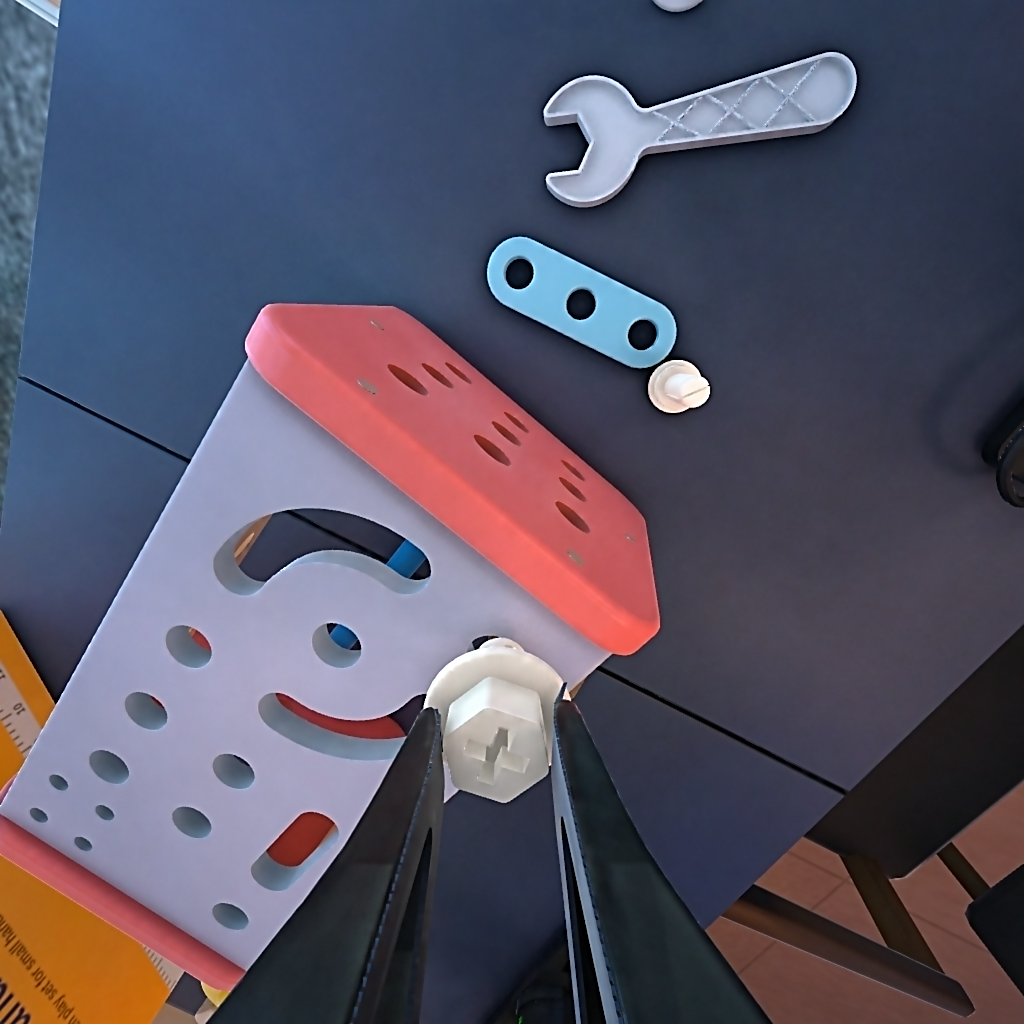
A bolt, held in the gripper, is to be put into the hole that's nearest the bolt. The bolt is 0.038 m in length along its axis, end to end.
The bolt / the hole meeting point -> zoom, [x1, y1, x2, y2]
[420, 600, 650, 830]
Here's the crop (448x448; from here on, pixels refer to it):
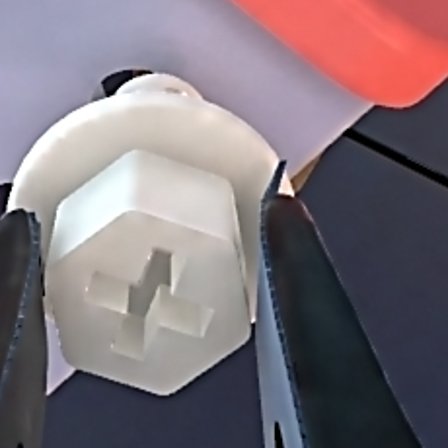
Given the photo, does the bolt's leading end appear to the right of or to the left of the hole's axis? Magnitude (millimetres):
2 mm right
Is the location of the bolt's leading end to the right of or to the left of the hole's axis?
Right
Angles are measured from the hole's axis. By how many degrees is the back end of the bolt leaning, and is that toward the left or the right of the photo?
6°, toward the right.
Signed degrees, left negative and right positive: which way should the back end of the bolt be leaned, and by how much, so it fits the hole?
-6°
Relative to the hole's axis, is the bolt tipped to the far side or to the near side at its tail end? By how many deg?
7 degrees to the near side
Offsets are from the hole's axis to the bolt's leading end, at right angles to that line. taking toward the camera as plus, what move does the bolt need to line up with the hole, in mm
-5 mm
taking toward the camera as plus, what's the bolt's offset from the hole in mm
+5 mm
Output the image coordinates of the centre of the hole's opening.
(139, 115)
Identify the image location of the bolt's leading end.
(155, 111)
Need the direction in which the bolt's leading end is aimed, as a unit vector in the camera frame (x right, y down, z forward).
[0.00, -0.21, 0.98]
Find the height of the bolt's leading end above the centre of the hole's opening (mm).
4
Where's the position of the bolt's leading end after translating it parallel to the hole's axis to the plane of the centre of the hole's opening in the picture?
(159, 93)
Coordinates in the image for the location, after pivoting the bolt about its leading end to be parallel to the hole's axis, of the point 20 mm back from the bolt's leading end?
(129, 209)
